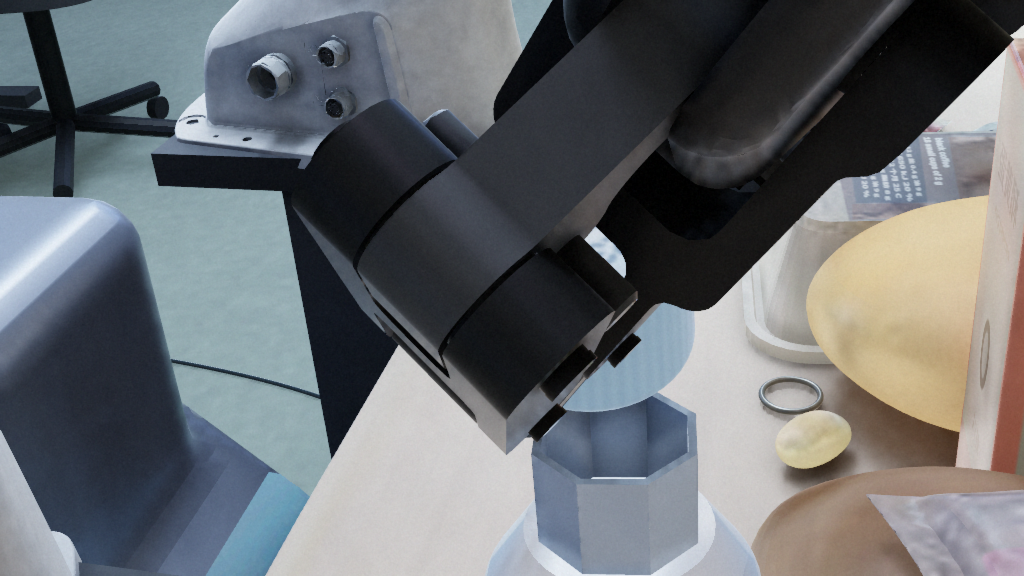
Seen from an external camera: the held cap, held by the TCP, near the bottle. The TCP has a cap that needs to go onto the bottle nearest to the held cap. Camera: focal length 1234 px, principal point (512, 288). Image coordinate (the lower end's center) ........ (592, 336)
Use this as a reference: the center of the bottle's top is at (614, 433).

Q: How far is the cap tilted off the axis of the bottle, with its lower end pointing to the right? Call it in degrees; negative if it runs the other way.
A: 0.7

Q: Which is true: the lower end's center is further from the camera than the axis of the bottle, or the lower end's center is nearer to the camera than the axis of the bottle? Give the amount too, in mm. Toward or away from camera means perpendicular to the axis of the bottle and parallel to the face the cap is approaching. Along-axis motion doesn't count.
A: Further, 12 mm

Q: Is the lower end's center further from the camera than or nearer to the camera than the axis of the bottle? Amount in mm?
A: Further, 12 mm

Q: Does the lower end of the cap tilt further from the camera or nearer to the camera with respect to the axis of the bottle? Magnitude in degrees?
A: Further, 15.2°
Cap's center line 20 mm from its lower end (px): (586, 249)
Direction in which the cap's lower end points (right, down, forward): [0.10, 0.71, 0.70]
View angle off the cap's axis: 43.2°
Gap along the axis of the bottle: 11 mm
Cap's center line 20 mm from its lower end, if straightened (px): (587, 230)
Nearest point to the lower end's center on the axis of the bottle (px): (612, 376)
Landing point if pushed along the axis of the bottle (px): (595, 391)
